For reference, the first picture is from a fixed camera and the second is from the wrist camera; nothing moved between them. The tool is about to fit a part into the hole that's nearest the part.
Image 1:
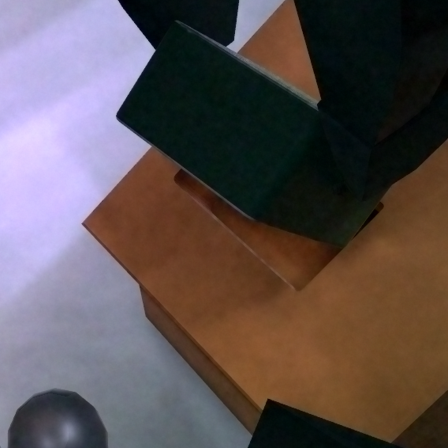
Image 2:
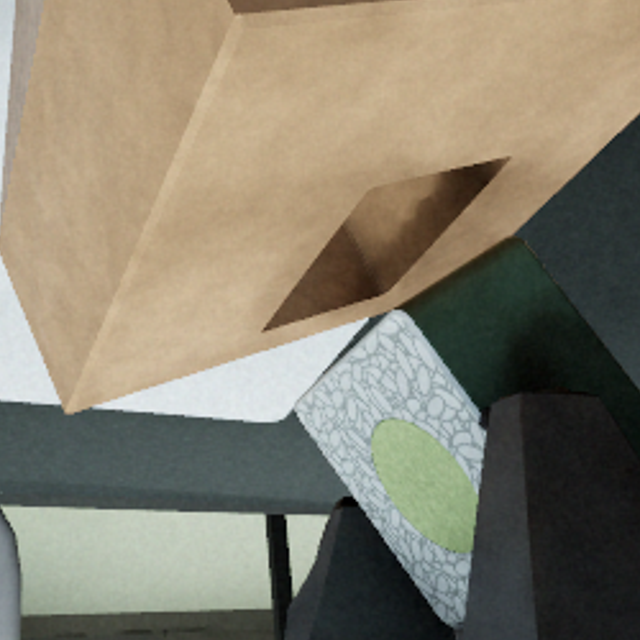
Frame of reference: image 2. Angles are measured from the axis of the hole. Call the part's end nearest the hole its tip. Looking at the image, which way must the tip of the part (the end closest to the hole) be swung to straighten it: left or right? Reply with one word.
right
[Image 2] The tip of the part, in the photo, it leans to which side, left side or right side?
left
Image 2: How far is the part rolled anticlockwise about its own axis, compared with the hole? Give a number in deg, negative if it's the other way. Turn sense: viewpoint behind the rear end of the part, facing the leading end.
+4
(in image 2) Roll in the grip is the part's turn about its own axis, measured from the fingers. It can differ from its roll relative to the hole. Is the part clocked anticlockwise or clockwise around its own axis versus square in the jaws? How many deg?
anticlockwise, 4°
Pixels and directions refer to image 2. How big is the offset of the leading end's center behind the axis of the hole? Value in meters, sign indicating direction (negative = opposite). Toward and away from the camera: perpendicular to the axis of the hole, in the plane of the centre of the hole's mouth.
-0.011
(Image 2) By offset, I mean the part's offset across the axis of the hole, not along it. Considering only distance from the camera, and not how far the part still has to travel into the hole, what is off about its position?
It is too close to the camera
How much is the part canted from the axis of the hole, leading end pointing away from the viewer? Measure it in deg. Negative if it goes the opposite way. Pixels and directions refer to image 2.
-9
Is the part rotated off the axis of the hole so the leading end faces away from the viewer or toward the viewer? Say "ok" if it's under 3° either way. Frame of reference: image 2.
toward
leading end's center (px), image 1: (307, 158)
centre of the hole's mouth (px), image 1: (271, 191)
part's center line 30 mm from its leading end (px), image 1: (225, 121)
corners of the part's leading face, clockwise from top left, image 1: (271, 71), (415, 159), (346, 252), (214, 156)
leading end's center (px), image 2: (394, 323)
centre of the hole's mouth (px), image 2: (379, 250)
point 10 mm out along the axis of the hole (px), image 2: (410, 310)
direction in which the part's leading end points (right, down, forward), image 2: [-0.58, -0.81, 0.10]
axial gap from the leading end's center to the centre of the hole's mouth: 0.013 m
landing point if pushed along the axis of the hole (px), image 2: (349, 236)
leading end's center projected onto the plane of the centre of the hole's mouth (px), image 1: (326, 180)
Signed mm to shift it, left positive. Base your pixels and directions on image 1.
12 mm
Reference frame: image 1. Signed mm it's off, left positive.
-12 mm
